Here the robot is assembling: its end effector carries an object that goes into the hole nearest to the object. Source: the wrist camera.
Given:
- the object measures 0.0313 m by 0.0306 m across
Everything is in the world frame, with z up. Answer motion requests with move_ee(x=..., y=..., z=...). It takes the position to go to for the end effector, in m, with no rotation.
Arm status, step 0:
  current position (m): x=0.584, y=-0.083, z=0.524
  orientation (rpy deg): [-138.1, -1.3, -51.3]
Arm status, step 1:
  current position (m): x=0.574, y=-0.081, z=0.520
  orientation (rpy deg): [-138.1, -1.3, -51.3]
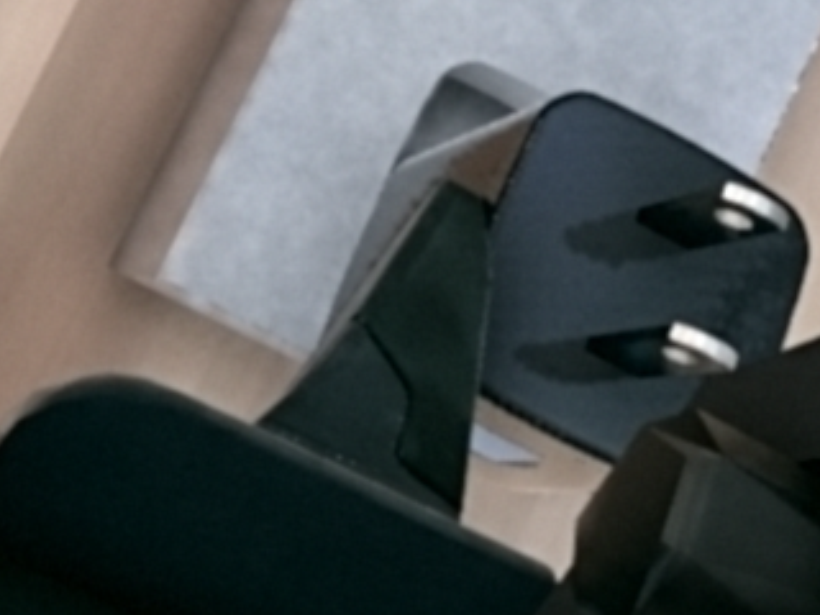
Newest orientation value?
[-138.1, -1.3, -51.3]
